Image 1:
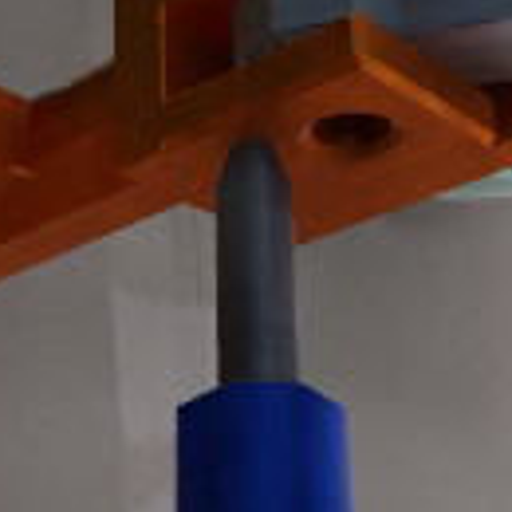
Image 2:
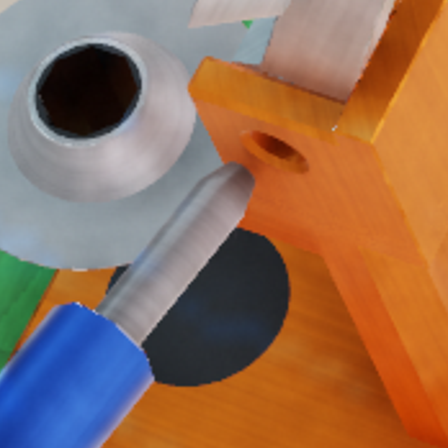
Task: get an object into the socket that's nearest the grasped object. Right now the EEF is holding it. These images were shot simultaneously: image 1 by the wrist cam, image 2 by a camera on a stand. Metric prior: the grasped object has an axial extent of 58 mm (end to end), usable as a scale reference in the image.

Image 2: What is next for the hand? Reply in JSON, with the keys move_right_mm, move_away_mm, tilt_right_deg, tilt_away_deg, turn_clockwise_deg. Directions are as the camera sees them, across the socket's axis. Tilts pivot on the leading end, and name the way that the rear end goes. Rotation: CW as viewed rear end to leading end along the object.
{"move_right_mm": 2.0, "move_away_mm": -7.7, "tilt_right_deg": 11, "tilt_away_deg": 3, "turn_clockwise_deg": 0}
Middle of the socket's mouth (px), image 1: (351, 135)
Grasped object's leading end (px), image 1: (252, 150)
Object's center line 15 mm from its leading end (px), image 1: (256, 309)
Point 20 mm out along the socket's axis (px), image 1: (365, 374)
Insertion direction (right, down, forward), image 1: [-0.01, -0.96, 0.30]
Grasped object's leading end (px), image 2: (242, 171)
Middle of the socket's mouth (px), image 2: (274, 150)
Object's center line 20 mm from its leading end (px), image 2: (130, 310)
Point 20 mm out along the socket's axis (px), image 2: (192, 313)
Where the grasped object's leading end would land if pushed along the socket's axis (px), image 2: (246, 164)
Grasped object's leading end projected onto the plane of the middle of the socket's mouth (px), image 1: (251, 140)
